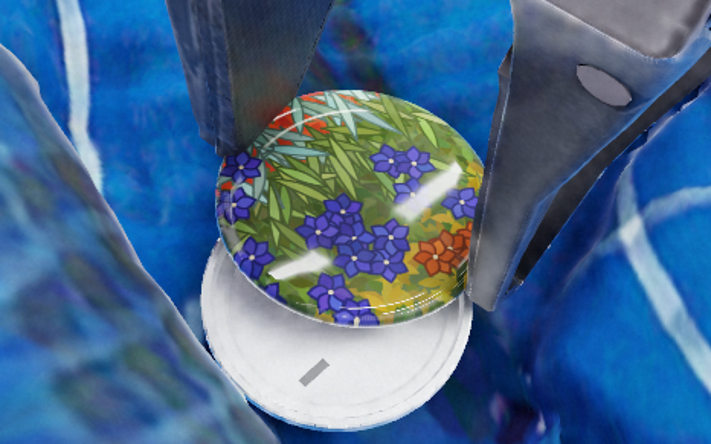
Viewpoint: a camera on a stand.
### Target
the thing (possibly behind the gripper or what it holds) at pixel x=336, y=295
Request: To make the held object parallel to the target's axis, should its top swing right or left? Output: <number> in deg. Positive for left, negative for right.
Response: 4
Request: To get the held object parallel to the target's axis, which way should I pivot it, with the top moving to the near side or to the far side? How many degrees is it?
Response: Near side, 9°
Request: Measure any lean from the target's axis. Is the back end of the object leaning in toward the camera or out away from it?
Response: away
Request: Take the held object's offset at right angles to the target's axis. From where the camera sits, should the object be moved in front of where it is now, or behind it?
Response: in front
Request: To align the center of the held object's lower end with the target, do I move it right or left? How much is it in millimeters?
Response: Left, 2.0 mm
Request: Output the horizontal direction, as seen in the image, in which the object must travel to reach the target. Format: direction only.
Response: left
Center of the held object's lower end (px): x=355, y=207
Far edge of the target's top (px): x=344, y=173
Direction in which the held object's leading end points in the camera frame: [-0.07, 0.63, 0.77]
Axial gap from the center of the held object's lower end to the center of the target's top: 4.6 mm
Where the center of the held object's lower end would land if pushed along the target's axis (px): x=354, y=220
